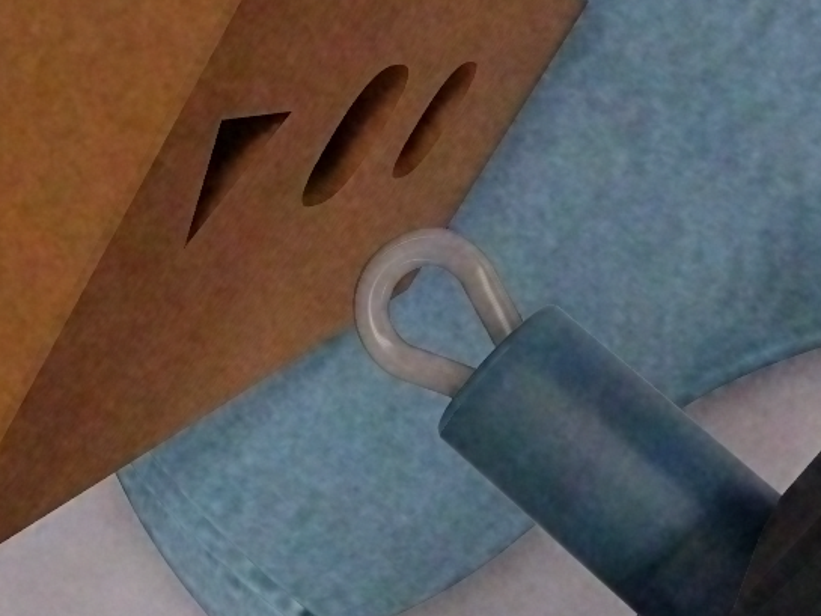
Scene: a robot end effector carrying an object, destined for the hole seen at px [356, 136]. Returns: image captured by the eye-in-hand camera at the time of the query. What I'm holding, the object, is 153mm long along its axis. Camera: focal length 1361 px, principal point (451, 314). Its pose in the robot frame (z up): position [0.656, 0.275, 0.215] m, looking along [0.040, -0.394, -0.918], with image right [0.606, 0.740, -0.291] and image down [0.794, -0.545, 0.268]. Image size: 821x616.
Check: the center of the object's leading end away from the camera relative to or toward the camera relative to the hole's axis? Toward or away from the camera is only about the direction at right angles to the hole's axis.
Toward
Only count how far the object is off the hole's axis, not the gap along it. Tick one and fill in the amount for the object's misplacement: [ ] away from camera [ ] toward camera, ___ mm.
Toward camera, 18.8 mm
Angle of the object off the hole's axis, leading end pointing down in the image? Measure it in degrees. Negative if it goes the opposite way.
-6
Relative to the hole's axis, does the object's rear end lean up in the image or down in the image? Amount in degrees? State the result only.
Down, 6°
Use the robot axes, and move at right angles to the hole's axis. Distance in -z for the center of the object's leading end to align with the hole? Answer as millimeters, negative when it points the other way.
+20.4
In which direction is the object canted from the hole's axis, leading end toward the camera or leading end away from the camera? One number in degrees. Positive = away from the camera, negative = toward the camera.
0
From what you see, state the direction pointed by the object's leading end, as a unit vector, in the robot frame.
[-0.97, -0.24, -0.04]
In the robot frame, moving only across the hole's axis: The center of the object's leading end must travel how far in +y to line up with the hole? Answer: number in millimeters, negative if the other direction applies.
+0.8
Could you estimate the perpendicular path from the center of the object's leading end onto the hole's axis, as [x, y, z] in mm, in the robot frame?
[-0.3, 0.8, -20.4]
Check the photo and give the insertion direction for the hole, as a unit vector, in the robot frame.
[-0.94, -0.34, 0.00]
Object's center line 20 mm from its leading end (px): (561, 422)
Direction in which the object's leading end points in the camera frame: [-0.75, -0.65, 0.09]
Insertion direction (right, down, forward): [-0.82, -0.56, 0.10]
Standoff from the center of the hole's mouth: 10.7 mm
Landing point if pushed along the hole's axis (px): (261, 182)
